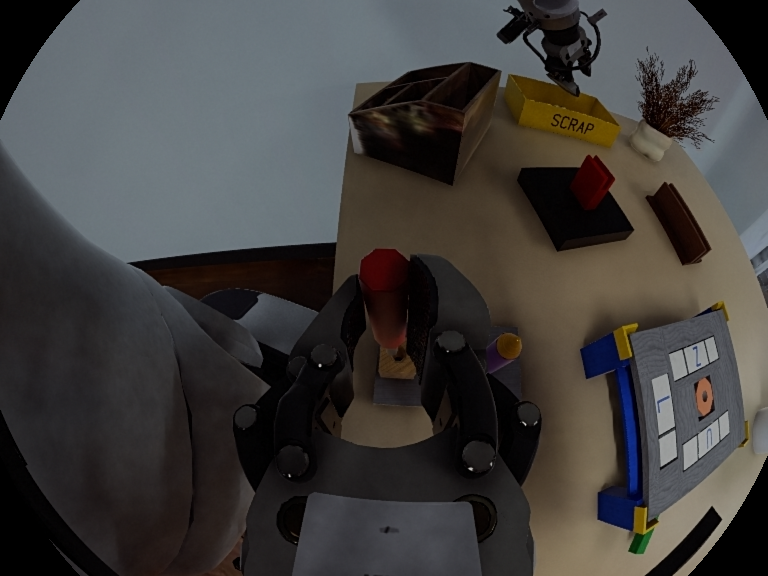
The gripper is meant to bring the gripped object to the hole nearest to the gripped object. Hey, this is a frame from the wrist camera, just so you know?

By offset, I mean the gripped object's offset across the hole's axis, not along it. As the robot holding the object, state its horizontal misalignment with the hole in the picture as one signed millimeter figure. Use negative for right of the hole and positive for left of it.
+5.0 mm

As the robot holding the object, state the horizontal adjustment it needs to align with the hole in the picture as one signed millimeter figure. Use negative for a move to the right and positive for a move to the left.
-5.0 mm

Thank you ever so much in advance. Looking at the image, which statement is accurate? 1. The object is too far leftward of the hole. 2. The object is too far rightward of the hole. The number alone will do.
1

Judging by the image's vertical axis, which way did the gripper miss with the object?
Down
